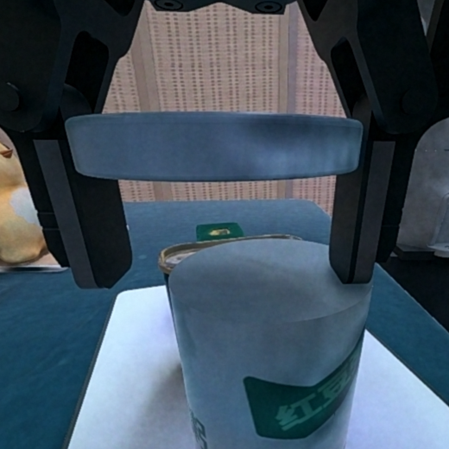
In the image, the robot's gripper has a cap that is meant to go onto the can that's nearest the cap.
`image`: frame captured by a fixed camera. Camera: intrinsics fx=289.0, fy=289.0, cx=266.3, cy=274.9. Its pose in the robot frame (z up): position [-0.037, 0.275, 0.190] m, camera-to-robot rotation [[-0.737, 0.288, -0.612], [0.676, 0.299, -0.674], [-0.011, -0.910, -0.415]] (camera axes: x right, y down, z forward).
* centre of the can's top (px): (270, 267)
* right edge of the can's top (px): (366, 264)
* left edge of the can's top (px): (170, 271)
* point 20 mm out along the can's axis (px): (269, 207)
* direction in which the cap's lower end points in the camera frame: [0.00, 0.91, 0.42]
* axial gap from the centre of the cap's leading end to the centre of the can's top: 32.2 mm
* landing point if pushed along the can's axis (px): (232, 278)
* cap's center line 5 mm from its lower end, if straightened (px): (223, 145)
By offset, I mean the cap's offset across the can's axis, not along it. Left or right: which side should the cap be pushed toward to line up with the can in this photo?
right
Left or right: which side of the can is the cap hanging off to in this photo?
left
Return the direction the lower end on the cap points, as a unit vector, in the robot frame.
[0.00, -0.01, -1.00]
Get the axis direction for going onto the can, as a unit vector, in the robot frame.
[0.00, 0.00, -1.00]
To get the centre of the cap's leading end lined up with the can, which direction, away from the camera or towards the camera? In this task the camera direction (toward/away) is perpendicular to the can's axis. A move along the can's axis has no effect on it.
away
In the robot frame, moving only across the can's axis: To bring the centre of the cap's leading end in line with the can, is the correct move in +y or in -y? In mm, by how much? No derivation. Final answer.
2.0 mm +y
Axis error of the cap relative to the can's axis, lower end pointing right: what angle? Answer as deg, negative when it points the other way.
-1
